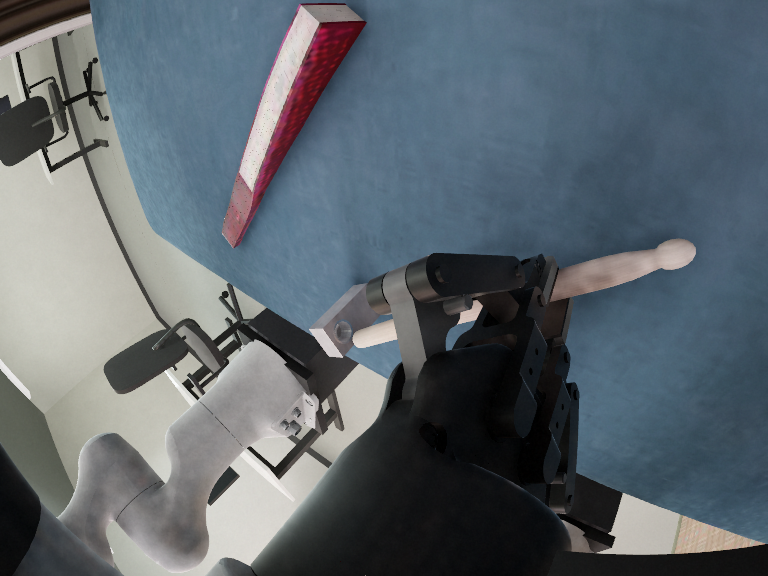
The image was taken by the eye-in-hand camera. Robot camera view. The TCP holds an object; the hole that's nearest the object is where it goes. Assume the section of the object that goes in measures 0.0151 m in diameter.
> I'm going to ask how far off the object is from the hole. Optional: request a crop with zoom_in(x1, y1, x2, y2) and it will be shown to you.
zoom_in(320, 310, 420, 410)
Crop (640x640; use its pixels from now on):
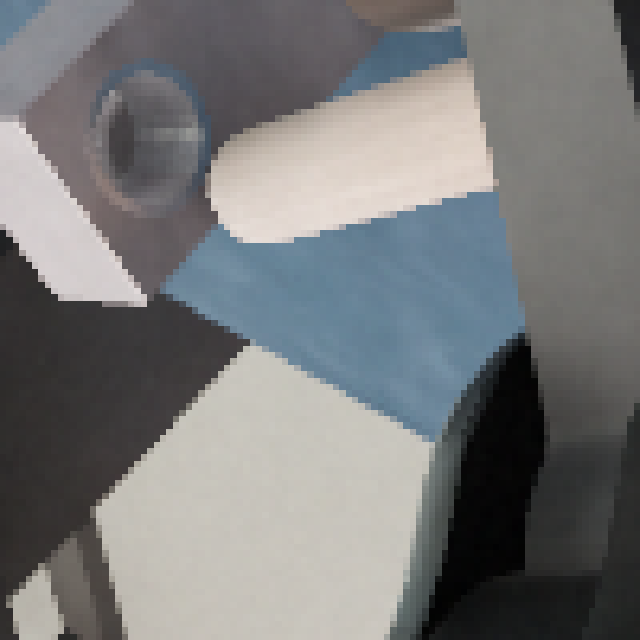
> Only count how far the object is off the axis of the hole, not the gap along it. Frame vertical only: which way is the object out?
Toward the bottom
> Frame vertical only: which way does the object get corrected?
Toward the top
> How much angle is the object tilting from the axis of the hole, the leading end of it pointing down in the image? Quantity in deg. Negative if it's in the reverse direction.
8
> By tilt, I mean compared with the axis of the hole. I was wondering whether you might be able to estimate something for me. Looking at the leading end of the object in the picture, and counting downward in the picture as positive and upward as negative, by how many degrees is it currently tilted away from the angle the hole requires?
+8°
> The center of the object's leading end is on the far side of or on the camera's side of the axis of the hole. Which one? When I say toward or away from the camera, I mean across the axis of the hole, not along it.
Far side
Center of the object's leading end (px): [248, 190]
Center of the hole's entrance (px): [149, 138]
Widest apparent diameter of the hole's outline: 132 px
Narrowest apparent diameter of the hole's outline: 105 px
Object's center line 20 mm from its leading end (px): [345, 166]
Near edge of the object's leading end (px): [203, 191]
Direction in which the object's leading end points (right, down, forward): [-0.64, 0.25, 0.73]
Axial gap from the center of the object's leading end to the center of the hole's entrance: 11.3 mm
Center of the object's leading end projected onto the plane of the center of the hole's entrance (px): [194, 189]
